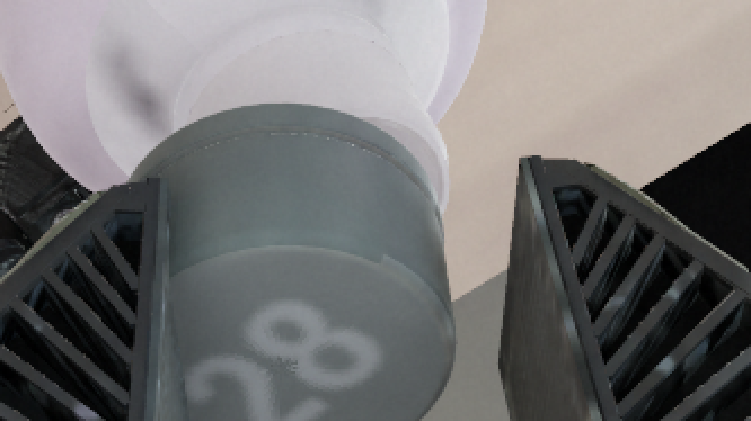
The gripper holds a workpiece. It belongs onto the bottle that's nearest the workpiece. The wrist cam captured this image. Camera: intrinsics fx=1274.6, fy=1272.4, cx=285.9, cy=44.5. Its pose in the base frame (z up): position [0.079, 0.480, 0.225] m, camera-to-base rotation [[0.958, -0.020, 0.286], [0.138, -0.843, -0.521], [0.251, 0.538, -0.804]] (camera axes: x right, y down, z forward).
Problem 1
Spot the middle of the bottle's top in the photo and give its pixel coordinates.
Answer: (336, 210)

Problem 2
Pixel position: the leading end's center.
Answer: (278, 228)

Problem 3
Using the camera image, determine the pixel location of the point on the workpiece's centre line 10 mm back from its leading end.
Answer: (281, 305)

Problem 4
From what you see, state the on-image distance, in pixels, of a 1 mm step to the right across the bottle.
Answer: 10.1

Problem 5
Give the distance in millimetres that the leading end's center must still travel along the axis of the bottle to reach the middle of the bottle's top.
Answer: 3.9 mm

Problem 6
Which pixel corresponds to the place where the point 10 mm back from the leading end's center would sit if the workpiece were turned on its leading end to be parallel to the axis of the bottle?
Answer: (306, 302)

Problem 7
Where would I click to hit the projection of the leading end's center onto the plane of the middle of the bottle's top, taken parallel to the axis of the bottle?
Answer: (268, 202)

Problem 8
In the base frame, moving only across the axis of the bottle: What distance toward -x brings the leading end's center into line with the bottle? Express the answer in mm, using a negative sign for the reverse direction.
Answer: -7.2

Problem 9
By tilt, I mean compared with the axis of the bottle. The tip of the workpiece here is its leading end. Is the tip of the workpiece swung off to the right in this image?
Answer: Yes.

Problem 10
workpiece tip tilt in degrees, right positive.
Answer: 12

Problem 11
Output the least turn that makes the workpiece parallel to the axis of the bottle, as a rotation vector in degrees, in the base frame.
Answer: [-2, 13, 0]

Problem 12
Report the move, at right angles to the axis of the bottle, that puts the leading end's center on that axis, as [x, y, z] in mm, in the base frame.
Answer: [7.2, -1.6, 0.0]

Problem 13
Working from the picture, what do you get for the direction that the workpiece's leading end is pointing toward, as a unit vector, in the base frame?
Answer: [0.22, 0.04, -0.97]

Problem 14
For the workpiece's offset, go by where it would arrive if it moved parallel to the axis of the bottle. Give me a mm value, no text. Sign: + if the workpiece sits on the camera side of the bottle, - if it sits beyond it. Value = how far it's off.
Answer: 4.5

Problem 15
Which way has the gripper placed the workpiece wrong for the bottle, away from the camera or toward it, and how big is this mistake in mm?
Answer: Toward the camera, 4.5 mm.
